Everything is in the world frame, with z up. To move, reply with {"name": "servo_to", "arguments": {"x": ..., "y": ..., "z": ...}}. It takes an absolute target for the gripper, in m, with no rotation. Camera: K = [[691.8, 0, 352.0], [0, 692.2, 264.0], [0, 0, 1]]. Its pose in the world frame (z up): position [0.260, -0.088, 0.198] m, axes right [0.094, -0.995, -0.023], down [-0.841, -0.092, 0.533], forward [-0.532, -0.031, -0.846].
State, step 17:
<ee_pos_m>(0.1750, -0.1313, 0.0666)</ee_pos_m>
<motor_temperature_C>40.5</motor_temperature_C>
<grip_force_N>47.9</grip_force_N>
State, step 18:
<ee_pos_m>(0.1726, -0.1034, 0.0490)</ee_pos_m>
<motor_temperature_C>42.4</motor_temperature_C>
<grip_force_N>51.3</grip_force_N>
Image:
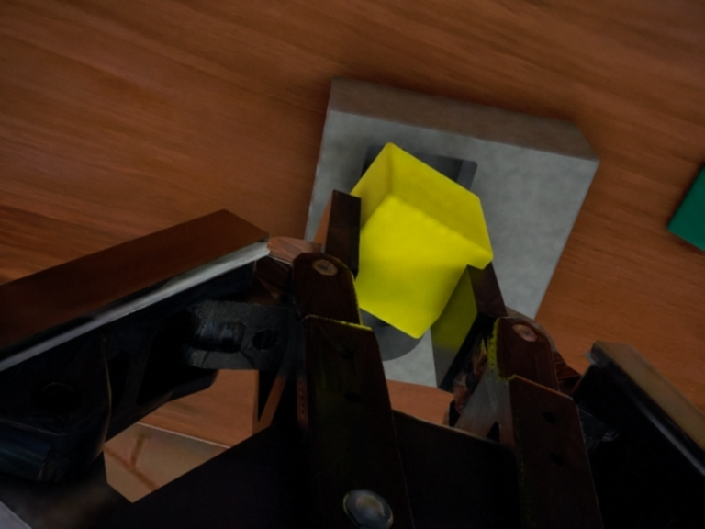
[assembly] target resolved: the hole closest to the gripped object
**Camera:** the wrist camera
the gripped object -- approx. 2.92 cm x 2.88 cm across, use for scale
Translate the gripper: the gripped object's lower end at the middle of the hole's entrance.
{"name": "servo_to", "arguments": {"x": 0.1707, "y": -0.1062, "z": 0.0401}}
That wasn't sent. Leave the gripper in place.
{"name": "servo_to", "arguments": {"x": 0.1726, "y": -0.1034, "z": 0.0490}}
